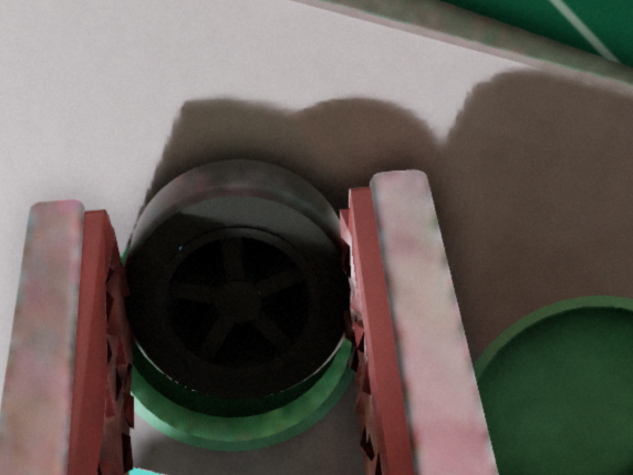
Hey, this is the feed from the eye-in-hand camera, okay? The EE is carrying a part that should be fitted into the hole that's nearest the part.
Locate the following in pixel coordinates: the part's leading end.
(239, 260)
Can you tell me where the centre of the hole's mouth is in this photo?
(231, 330)
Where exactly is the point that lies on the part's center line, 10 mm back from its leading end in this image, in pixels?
(238, 298)
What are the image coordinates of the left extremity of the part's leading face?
(130, 258)
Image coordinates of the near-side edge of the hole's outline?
(233, 211)
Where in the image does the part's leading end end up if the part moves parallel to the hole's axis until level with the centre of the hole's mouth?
(239, 253)
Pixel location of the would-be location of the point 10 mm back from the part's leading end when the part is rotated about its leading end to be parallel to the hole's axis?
(238, 287)
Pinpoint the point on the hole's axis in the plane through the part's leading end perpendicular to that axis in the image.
(230, 339)
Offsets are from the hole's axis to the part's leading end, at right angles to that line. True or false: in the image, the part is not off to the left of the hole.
True
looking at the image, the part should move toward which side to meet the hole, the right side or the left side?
the left side
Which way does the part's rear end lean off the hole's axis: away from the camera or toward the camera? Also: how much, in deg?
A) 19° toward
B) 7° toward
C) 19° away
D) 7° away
D
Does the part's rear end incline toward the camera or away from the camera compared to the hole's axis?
away
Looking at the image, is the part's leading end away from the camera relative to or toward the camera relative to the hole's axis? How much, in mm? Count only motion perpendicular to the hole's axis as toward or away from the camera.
toward, 9 mm
